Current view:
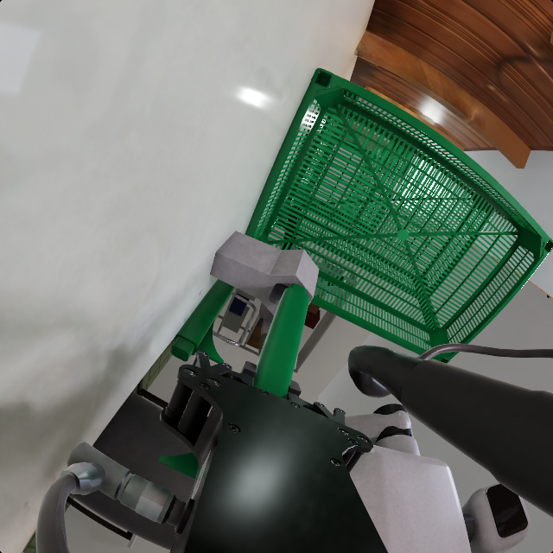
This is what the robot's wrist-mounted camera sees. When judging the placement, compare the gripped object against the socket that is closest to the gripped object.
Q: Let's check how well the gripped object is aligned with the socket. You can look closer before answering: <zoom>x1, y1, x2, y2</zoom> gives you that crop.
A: <zoom>210, 210, 340, 340</zoom>
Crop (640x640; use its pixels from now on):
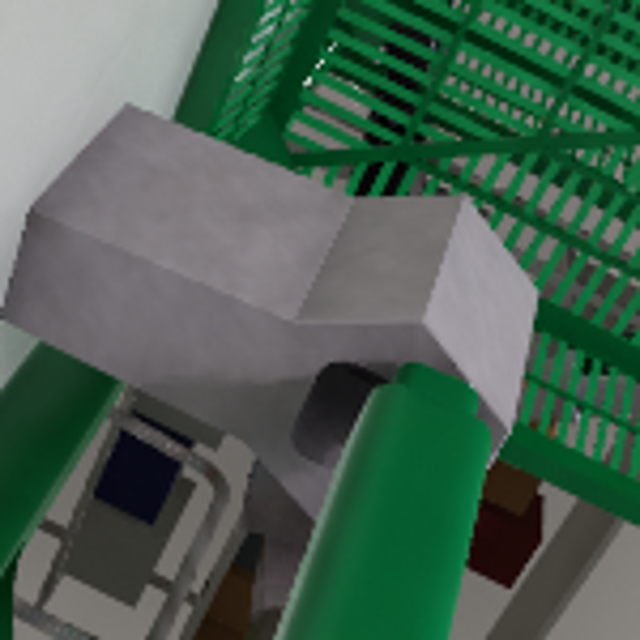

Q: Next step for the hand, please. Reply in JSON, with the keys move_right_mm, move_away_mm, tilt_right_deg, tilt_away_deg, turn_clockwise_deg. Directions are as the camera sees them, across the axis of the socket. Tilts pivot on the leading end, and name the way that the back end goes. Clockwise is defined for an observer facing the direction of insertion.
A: {"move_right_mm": -9.7, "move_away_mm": 12.4, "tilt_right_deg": 0, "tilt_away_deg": 0, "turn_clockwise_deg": 1}

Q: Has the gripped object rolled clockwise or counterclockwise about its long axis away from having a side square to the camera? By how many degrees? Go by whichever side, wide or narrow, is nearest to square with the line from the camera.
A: clockwise, 9 degrees
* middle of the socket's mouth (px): (366, 429)
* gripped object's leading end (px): (428, 403)
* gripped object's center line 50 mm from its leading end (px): (375, 584)
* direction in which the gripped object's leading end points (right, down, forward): [0.22, -0.52, 0.82]
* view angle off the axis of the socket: 38 degrees
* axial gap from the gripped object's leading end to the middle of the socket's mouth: 2 mm
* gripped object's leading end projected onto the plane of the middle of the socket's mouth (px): (430, 396)
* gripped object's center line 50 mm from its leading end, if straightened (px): (373, 584)
